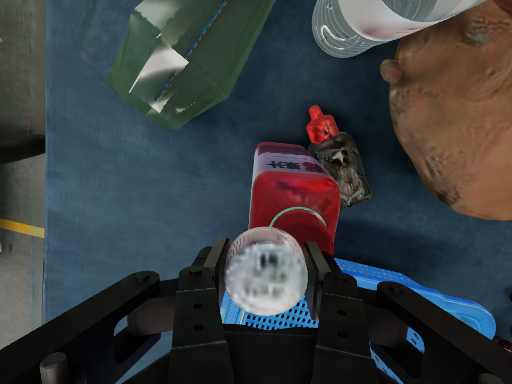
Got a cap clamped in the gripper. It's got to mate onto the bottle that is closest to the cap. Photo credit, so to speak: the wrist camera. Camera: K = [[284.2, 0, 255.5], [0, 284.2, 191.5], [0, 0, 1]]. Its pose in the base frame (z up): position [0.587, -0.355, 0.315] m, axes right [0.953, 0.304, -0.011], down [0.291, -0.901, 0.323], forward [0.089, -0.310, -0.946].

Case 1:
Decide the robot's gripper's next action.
Swing the cap's back end 4 deg away from the camera, pivoting on its leading end. Move the cap 1.99 cm right. Then slide it straight on.

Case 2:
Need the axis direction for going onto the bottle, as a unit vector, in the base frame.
[0.00, 0.00, -1.00]

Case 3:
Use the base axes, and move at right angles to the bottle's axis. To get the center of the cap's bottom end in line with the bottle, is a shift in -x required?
no

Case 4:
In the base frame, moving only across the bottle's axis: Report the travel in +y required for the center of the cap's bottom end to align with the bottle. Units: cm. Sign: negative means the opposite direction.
0.94

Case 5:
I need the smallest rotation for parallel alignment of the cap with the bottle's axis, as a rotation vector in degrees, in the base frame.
[3, 1, 0]
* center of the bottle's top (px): (302, 251)
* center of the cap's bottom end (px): (265, 262)
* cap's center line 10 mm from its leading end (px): (265, 273)
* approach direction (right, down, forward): [0.01, -0.32, 0.95]
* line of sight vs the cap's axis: 29 deg
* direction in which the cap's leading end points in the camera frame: [0.02, -0.26, 0.97]
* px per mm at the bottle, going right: 1.9
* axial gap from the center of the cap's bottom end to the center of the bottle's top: 0.58 cm
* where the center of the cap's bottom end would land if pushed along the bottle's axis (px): (264, 256)
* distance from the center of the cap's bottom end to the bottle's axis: 1.99 cm
